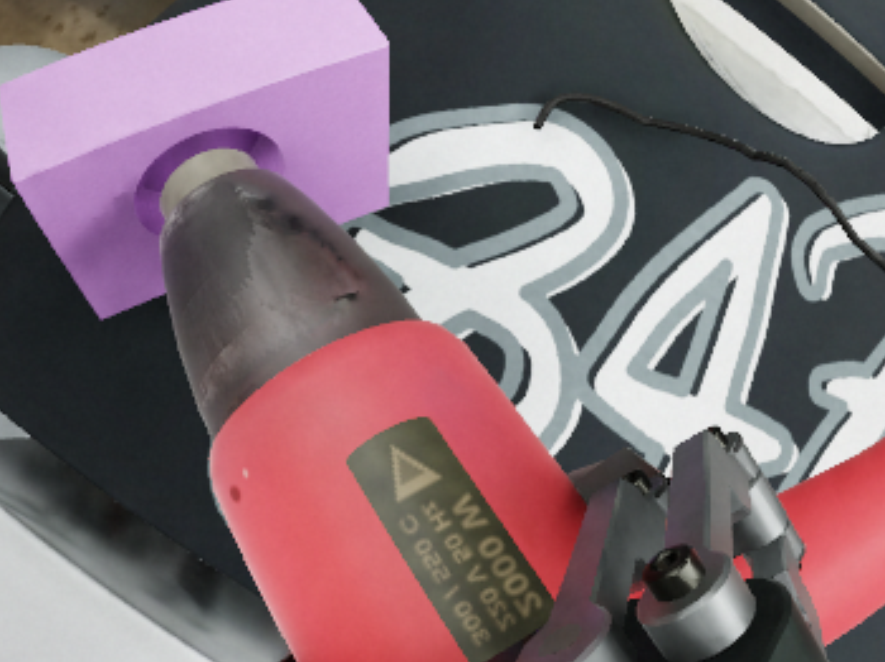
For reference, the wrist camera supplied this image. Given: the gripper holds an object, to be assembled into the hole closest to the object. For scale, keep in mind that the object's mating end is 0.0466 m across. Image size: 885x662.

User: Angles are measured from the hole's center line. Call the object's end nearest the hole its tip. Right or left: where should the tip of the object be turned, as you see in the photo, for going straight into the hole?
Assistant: right
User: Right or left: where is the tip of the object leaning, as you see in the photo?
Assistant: left
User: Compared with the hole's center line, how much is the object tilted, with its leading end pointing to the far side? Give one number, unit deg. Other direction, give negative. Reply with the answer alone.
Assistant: 1
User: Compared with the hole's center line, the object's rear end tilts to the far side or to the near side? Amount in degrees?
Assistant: near side, 1°
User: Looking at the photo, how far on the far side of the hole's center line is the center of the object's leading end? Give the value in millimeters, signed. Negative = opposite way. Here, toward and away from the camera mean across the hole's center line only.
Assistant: -17.3
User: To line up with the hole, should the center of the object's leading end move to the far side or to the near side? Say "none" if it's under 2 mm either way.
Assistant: far side
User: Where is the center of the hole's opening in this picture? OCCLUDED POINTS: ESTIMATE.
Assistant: [210, 187]
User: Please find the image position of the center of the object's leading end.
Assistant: [208, 188]
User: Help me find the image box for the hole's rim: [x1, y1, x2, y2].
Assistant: [134, 127, 284, 240]
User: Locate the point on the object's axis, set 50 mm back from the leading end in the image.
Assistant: [277, 312]
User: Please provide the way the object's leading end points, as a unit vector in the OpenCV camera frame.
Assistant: [-0.52, -0.74, 0.43]
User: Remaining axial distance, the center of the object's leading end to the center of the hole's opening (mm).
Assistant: 14.5 mm
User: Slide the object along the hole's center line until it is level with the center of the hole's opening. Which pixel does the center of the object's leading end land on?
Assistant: [195, 155]
